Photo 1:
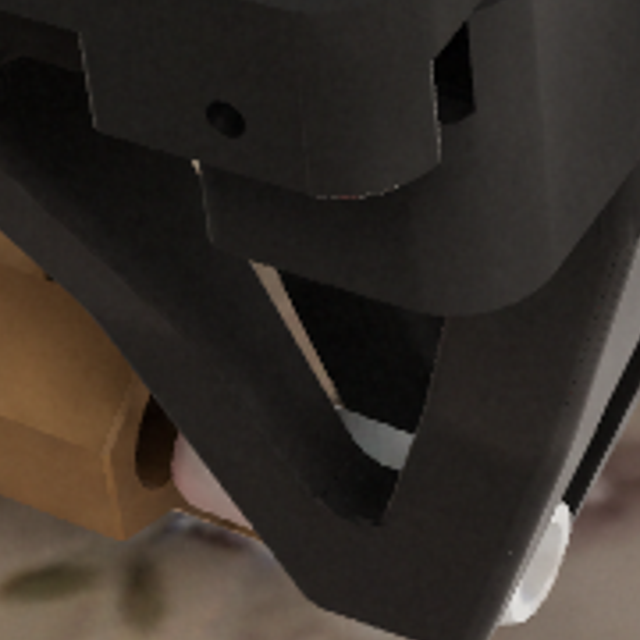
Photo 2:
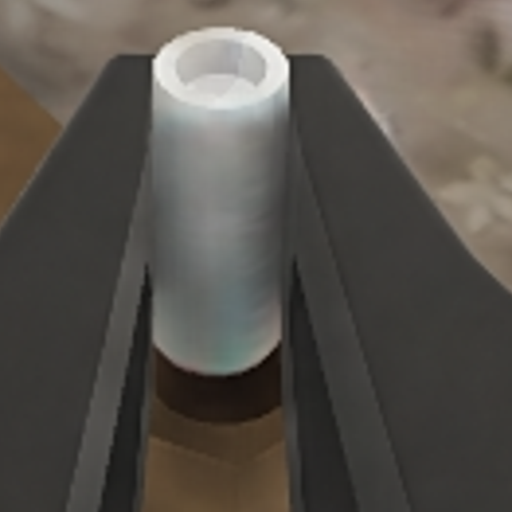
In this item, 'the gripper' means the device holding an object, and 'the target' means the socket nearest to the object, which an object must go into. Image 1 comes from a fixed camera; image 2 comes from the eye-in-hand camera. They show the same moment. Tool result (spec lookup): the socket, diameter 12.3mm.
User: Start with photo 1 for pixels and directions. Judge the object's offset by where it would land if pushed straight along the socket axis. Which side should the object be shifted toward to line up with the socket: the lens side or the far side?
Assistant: the lens side

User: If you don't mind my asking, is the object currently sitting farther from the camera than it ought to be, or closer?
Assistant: farther

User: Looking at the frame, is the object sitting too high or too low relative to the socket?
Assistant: Too low

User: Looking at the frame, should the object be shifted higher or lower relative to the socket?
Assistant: Higher
